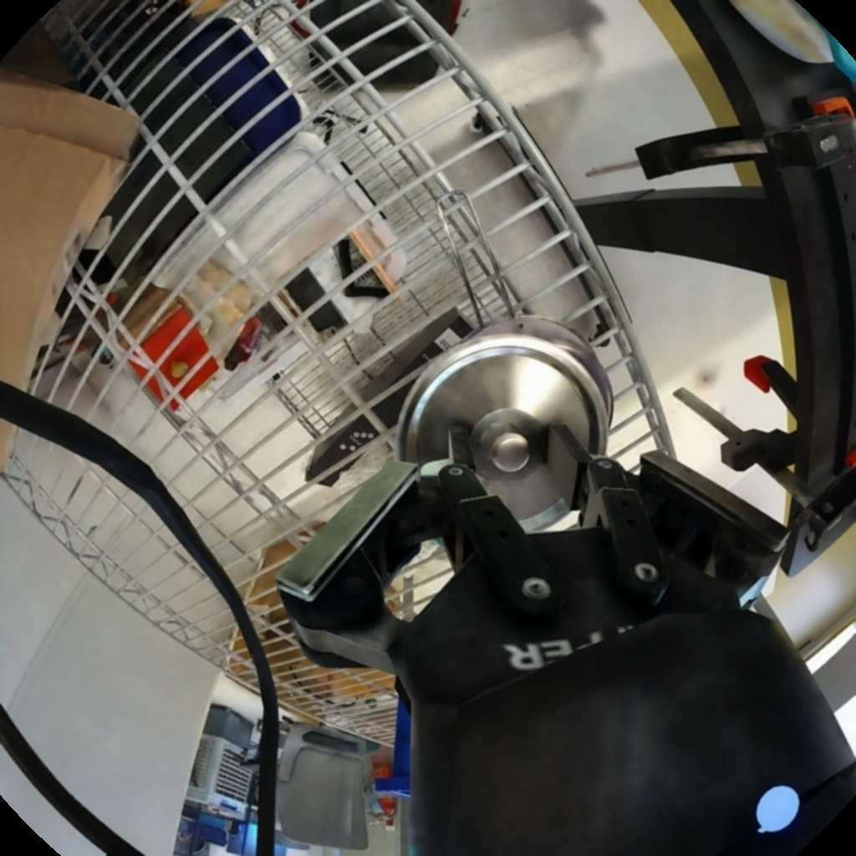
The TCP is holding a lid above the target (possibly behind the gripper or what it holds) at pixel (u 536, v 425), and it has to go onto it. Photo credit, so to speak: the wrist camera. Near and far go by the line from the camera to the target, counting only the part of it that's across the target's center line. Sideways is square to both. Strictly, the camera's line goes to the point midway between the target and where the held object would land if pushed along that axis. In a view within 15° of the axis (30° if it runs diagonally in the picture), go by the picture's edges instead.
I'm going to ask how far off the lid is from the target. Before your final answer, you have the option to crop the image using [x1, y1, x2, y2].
[240, 230, 640, 630]
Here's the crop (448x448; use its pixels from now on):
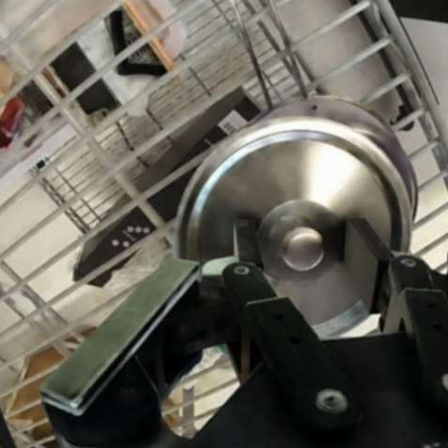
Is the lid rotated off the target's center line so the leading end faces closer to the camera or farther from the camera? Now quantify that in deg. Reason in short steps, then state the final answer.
If it were straight, the lid would be seen about 33° from end-on
It's seen about 21° from end-on
Its rear end leans 33 - 21 = 12° closer to the camera, so its leading end points farther from the camera
=> Farther, 12°
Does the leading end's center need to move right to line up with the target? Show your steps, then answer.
Leading end at (297, 240), target at (332, 218)
Gap along the axis ≈ 13.0 mm
Pushed straight on, it lands at (291, 224)
Its miss has a component of 38.9 px left
Scale that way ≈ 2.29 px/mm
Offset = 38.9 / 2.29 = 17.0 mm
=> Yes
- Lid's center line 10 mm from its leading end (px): (302, 248)
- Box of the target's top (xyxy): [236, 125, 417, 295]
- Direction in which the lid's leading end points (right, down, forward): [0.01, -0.27, 0.96]
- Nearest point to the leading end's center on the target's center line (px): (340, 233)
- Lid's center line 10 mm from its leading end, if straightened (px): (302, 253)
